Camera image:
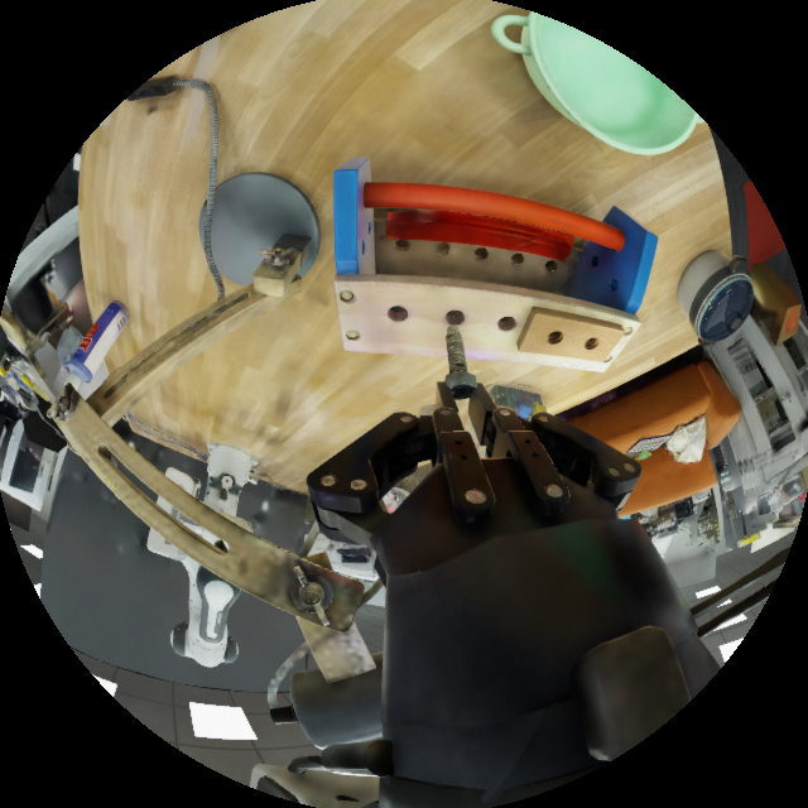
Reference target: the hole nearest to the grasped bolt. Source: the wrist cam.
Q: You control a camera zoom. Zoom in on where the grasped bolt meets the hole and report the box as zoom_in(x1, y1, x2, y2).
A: zoom_in(400, 270, 530, 400)
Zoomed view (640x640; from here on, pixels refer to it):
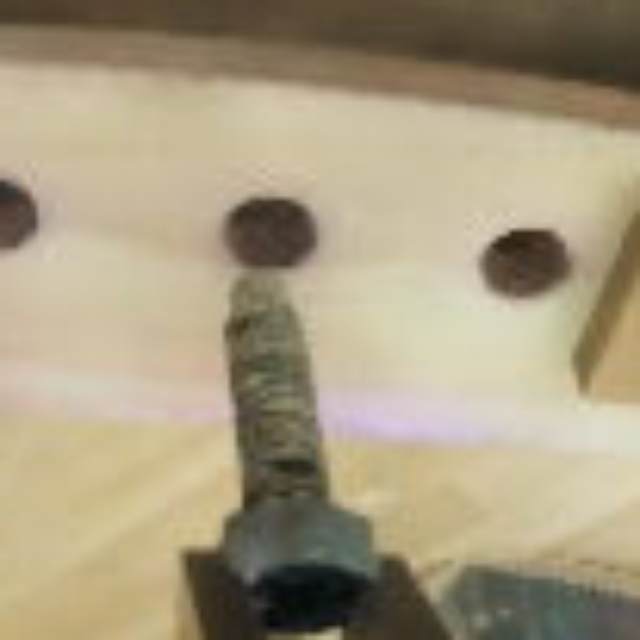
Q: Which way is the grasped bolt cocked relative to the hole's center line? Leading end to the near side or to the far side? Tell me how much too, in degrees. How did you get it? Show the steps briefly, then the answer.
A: If it were straight, the grasped bolt would be seen about 43° from end-on
It's seen about 48° from end-on
Its rear end leans 48 - 43 = 5° to the far side, so its leading end points to the near side
Answer: 5 degrees to the near side
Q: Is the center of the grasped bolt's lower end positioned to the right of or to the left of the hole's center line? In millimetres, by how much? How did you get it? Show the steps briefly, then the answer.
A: Leading end at x=258, y=289, hole at x=268, y=235
Gap along the axis ≈ 11.2 mm
Pushed straight in, it lands at x=252, y=237
Its miss has a component of 15.6 px left
Scale that way ≈ 6.84 px/mm
Offset = 15.6 / 6.84 = 2.3 mm
Answer: 2.3 mm left
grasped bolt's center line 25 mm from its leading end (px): x=277, y=430
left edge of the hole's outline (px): x=219, y=240
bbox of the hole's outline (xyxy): [220, 197, 316, 270]
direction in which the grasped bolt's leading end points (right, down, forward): [0.00, -0.88, 0.47]
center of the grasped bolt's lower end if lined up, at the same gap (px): x=274, y=286
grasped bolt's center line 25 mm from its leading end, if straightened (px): x=273, y=420
